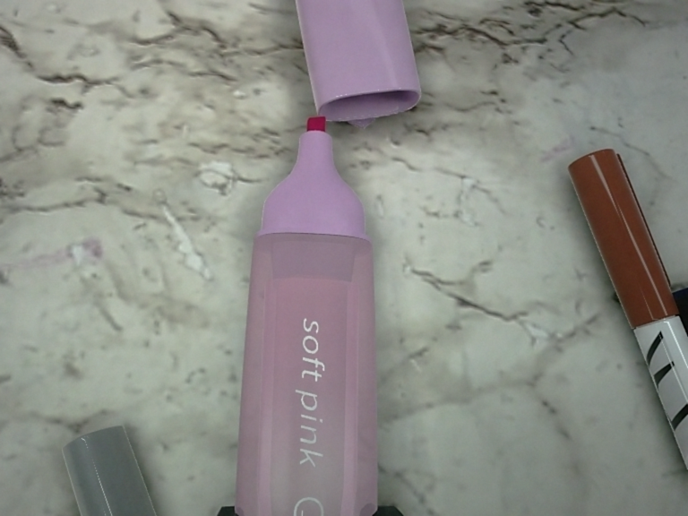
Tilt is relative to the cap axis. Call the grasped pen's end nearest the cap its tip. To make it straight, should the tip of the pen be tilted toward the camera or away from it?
The tip should be tilted 10° toward the camera.
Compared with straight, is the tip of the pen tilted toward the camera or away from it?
The tip is tilted 10° away from the camera.
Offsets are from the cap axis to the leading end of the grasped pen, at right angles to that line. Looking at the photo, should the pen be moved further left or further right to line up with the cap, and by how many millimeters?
Further right, 12 mm
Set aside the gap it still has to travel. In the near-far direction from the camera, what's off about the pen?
It's too near the camera.
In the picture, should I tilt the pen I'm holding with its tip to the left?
Yes
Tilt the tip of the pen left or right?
Left
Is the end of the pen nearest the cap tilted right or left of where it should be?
right
